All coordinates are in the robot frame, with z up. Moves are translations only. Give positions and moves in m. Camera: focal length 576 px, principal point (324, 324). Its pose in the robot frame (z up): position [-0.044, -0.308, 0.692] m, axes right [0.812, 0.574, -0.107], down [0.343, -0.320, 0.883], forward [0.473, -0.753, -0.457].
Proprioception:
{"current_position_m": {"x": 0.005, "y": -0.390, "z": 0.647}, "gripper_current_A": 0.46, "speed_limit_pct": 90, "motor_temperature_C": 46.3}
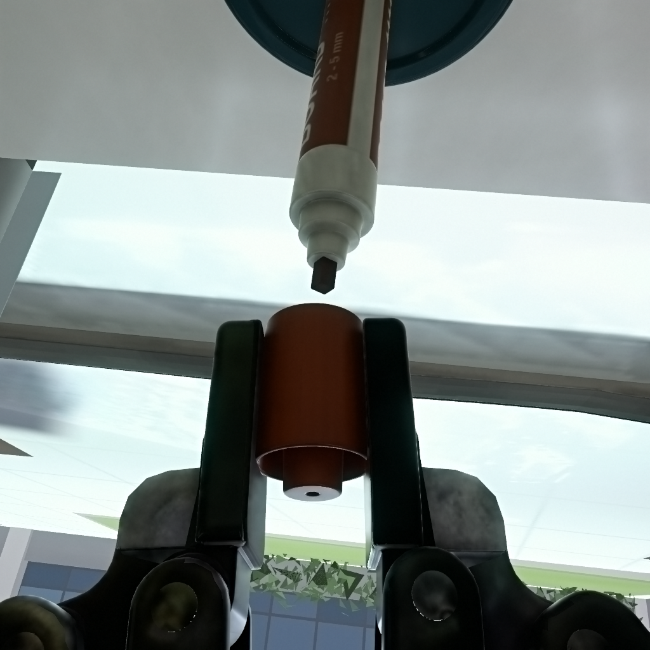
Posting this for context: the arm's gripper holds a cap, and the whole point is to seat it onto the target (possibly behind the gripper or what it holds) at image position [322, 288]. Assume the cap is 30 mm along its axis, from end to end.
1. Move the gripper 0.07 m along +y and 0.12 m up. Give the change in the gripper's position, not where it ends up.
{"x": 0.000, "y": 0.070, "z": 0.120}
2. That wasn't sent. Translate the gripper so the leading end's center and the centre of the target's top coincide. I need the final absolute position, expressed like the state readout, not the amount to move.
{"x": 0.006, "y": -0.391, "z": 0.637}
